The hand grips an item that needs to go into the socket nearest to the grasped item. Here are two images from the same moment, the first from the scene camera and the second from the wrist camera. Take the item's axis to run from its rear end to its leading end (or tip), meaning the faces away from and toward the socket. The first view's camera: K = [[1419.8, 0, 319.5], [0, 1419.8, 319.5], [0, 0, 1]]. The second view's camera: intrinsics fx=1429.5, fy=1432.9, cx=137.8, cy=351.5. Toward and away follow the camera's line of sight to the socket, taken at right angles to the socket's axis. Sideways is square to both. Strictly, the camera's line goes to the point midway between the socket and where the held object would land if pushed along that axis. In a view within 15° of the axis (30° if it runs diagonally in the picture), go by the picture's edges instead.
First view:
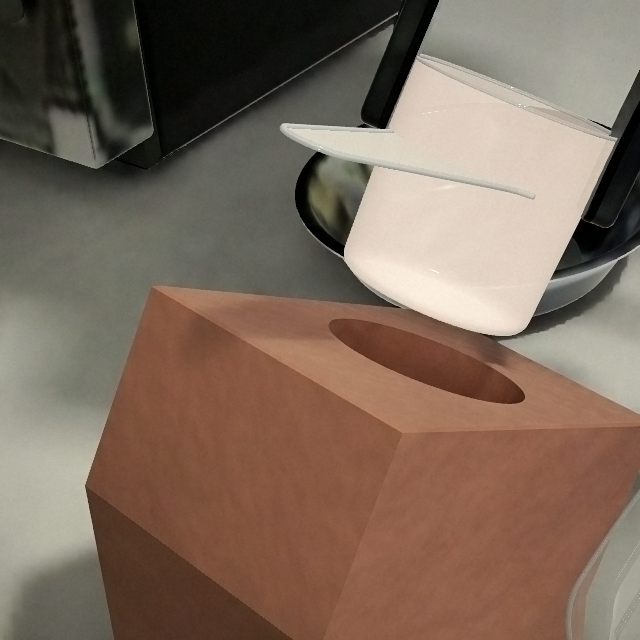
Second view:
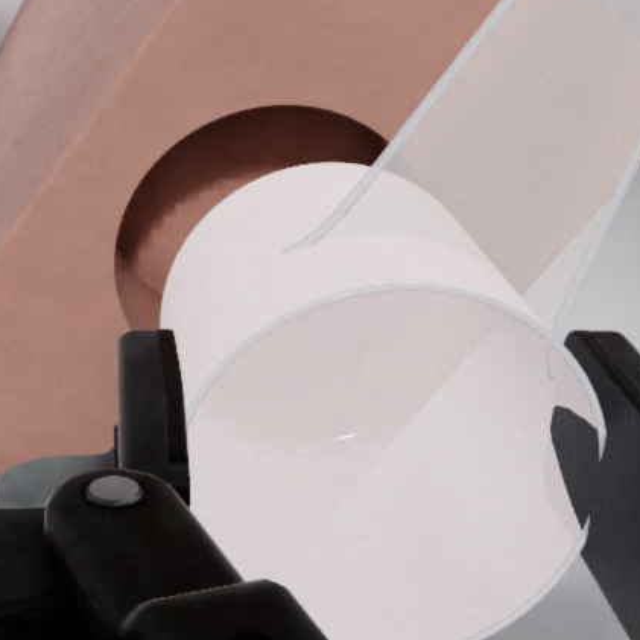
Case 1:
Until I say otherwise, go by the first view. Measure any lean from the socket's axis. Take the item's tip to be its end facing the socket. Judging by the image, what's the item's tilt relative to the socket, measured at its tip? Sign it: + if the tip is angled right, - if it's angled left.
-2°

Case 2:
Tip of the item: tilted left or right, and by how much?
Left by 2°

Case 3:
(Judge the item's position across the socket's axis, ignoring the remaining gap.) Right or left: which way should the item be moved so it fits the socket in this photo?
right

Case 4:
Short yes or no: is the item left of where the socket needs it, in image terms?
Yes

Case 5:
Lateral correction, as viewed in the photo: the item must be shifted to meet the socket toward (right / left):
Right

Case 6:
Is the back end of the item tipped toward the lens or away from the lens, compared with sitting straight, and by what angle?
Toward the lens, 2°

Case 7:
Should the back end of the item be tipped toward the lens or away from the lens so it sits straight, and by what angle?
Away from the lens, 2°

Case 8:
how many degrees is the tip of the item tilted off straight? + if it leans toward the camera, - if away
-2°

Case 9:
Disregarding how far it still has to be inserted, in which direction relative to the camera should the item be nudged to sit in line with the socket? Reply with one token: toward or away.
toward
